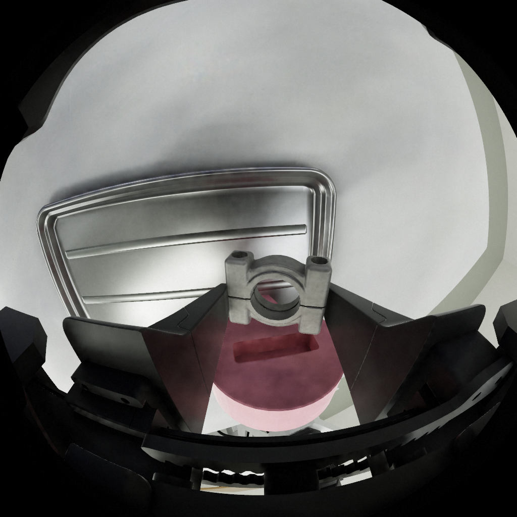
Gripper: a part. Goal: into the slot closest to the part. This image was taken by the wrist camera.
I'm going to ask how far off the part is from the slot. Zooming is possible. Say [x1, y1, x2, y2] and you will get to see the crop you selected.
[180, 220, 360, 400]
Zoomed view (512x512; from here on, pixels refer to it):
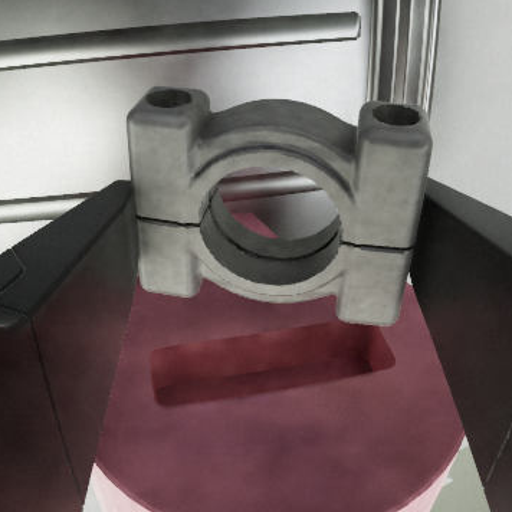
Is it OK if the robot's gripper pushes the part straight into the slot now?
No. Turn the part 23° counterclockwise, as seen from its back end. Then slide it straight in.
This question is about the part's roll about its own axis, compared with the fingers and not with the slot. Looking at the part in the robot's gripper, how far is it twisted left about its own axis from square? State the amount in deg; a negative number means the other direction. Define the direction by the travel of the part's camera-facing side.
13
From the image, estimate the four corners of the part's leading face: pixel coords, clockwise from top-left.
(162, 255), (395, 284), (395, 332), (141, 297)
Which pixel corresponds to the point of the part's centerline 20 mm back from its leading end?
(276, 206)
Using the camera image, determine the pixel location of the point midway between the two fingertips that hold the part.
(261, 206)
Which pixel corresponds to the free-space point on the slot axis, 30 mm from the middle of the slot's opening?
(278, 248)
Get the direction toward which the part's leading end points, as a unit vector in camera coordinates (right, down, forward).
[0.00, 0.91, 0.41]
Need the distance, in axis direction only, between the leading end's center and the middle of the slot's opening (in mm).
20
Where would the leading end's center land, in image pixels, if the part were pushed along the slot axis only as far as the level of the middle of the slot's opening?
(268, 361)
